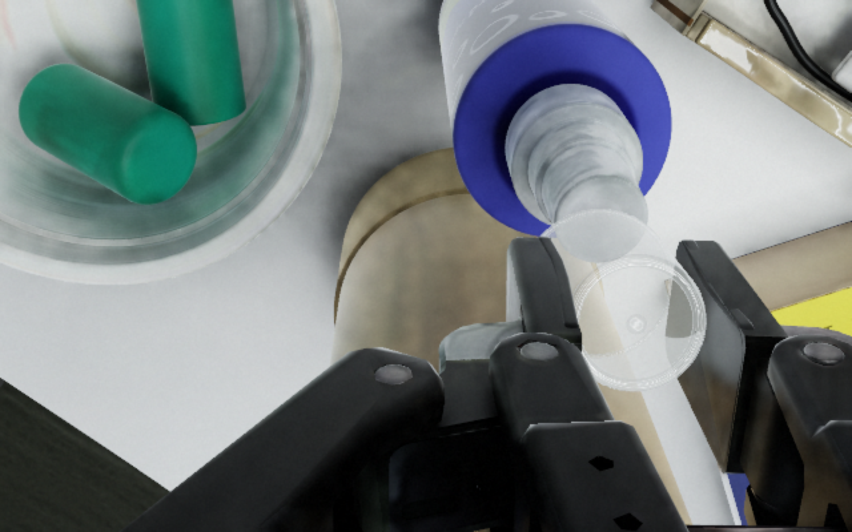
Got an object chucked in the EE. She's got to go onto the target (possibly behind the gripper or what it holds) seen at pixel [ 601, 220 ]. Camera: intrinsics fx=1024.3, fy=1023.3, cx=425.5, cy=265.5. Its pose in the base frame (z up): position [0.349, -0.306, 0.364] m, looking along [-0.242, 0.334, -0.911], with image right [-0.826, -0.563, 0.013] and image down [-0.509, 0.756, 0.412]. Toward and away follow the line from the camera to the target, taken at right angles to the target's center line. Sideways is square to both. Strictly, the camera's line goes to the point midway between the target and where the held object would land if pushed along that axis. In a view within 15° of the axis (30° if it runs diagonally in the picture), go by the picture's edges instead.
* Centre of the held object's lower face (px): (597, 284)
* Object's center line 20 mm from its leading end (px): (619, 306)
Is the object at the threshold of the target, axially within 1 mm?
No
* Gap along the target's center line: 7.9 mm
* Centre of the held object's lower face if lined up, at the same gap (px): (609, 237)
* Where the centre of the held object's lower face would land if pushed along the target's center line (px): (590, 266)
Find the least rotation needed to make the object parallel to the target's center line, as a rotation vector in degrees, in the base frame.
[-12, -9, 0]
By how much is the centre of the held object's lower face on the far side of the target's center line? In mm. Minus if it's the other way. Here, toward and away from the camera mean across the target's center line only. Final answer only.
7.8
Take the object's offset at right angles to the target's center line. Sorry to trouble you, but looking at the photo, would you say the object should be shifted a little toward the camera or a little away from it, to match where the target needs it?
toward
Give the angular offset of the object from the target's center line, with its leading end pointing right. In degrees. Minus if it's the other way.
-6
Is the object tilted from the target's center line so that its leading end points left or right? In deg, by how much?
Left, 6 degrees
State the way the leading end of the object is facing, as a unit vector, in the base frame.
[-0.15, 0.21, -0.97]
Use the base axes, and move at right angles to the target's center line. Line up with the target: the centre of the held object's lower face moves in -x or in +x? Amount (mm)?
+x, 4.0 mm
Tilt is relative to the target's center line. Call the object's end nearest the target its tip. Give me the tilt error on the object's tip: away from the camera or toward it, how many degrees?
Away from the camera, 14°
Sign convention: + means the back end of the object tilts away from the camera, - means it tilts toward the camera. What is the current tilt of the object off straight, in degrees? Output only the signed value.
-14
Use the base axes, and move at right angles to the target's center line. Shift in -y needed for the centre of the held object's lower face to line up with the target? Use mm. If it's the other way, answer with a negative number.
8.5
